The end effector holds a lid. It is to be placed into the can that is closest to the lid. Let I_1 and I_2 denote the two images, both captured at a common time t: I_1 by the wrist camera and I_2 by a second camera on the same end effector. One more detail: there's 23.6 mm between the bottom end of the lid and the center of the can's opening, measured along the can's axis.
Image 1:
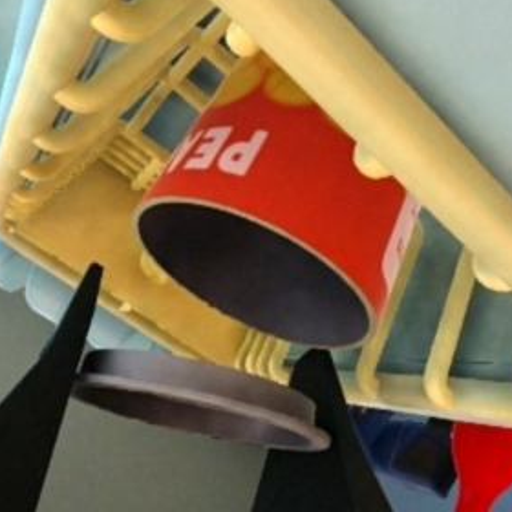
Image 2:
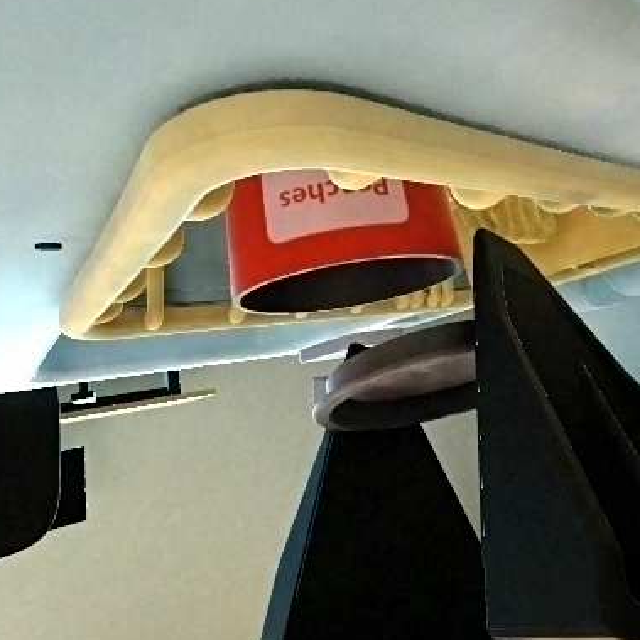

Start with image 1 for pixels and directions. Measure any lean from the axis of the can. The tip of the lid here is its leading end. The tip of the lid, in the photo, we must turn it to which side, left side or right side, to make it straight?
right

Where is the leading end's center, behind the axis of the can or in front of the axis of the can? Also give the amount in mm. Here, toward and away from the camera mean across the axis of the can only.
behind, 18.2 mm

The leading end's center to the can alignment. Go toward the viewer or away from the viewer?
toward
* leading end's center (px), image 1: [199, 385]
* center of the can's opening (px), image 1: [248, 281]
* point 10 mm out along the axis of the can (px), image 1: [228, 317]
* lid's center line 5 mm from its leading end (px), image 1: [195, 406]
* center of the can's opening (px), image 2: [351, 287]
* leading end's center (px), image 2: [433, 363]
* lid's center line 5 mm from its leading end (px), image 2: [438, 381]
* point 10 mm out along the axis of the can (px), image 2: [357, 324]
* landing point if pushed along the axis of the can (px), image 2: [416, 277]
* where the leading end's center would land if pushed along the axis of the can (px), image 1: [241, 305]

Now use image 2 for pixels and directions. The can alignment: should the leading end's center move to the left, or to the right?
left
